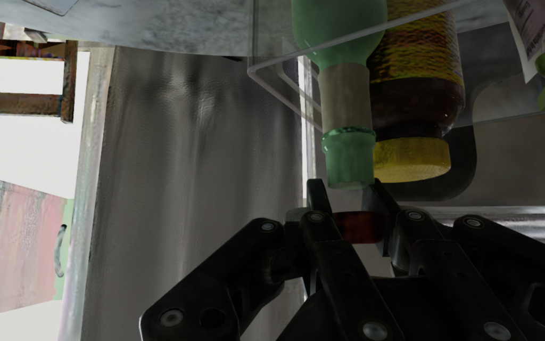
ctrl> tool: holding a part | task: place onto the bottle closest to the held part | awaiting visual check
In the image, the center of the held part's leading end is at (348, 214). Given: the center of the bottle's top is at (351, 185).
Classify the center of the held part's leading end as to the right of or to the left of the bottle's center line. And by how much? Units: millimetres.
2 mm left
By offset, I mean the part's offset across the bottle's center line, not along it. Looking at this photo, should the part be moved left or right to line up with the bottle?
It should be moved right.
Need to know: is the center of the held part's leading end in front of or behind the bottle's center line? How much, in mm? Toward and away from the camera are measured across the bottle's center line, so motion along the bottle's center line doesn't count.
Unclear from this view: somewhere between 13 mm in front and 1 mm in front. I'd look again from closer, or from another side.
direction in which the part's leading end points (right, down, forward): [-0.03, -0.97, 0.23]
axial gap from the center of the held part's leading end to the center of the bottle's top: 14 mm
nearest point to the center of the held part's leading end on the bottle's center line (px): (352, 215)
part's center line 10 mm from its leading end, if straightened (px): (349, 236)
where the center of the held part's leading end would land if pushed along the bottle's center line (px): (346, 184)
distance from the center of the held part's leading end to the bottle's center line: 5 mm
